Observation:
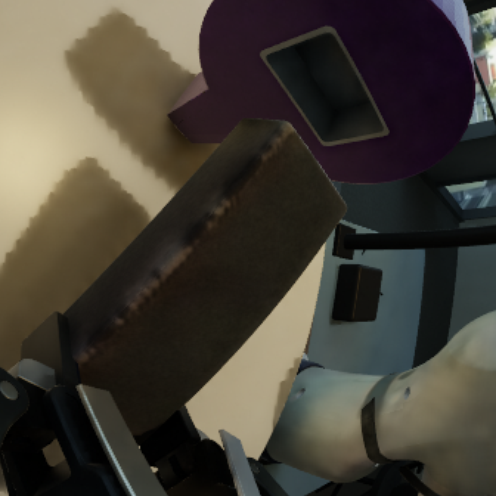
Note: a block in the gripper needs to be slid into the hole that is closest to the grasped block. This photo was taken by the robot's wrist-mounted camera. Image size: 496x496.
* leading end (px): (299, 161)
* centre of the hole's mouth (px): (327, 93)
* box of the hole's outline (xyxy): [263, 30, 387, 142]
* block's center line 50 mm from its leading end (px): (215, 264)
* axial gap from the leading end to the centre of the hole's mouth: 36.8 mm
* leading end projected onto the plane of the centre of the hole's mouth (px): (325, 97)
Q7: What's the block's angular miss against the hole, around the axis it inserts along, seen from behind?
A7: 1.7 degrees counterclockwise
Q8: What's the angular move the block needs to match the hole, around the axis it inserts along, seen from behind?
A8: 1.7 degrees clockwise
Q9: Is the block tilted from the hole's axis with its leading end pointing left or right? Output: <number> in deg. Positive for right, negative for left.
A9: 13.6
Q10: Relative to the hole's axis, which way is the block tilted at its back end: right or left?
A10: left
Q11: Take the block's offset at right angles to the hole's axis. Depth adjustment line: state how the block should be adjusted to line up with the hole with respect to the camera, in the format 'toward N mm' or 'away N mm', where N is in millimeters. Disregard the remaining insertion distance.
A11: toward 2.8 mm
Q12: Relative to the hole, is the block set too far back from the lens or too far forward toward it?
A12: Too far back from the lens, 2.8 mm.
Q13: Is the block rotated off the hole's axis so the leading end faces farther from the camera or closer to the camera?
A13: closer
